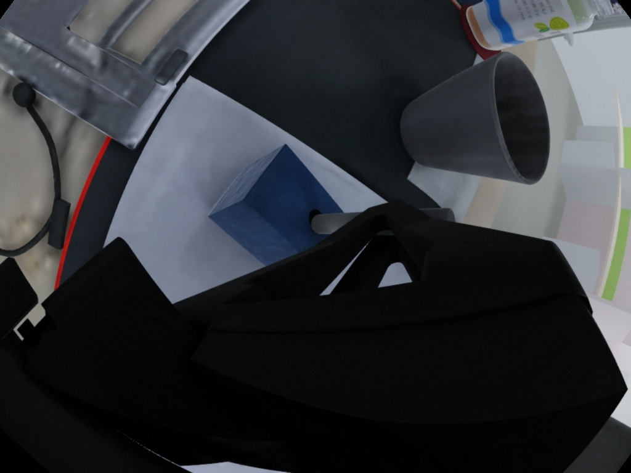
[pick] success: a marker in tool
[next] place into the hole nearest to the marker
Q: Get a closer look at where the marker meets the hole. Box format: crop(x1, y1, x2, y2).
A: crop(300, 170, 400, 270)
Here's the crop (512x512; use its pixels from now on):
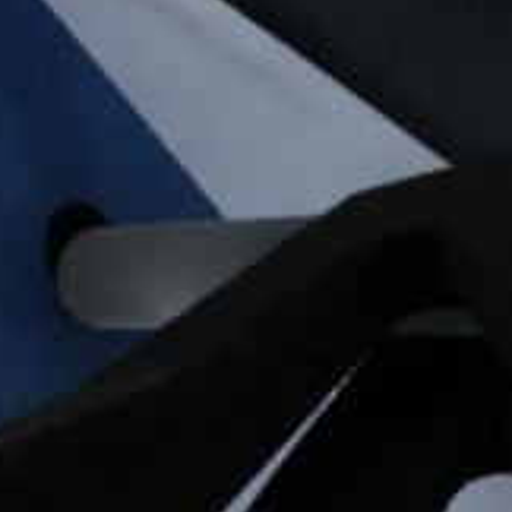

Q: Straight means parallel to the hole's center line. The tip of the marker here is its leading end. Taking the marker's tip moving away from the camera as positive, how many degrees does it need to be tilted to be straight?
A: -7°

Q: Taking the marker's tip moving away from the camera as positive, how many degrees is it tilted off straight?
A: 7°

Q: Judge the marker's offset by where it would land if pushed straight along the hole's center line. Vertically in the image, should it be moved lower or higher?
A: Higher

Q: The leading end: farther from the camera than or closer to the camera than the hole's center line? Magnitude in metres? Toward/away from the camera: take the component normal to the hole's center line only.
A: 0.001 m closer

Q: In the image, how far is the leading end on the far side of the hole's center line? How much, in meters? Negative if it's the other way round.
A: -0.001

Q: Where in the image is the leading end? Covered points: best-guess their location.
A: [91, 277]

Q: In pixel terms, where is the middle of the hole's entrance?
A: [83, 253]

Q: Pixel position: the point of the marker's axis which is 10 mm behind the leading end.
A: [165, 275]

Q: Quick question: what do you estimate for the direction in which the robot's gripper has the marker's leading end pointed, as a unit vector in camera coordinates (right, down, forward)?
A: [-0.65, -0.02, 0.76]

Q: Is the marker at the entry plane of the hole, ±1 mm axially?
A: Yes

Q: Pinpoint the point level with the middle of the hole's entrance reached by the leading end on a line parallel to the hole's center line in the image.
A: [85, 278]

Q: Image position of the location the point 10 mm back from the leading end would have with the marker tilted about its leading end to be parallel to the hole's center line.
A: [172, 260]
